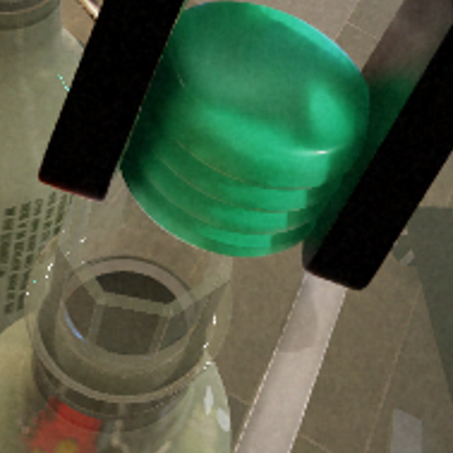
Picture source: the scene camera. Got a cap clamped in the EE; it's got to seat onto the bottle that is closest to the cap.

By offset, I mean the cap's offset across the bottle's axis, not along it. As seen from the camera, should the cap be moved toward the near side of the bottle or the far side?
near
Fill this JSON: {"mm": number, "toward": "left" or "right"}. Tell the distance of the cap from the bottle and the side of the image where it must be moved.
{"mm": 5.5, "toward": "left"}
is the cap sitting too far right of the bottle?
yes
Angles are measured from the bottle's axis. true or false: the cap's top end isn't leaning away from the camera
false
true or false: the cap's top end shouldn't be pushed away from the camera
true
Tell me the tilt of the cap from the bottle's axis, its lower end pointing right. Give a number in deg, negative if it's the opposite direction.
-5
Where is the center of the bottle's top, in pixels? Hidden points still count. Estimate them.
(152, 231)
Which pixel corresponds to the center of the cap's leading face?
(222, 170)
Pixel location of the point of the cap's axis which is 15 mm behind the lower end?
(267, 80)
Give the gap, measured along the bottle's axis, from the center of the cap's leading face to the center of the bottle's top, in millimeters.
2.7 mm
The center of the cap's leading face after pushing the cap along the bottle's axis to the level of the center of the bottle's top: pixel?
(218, 183)
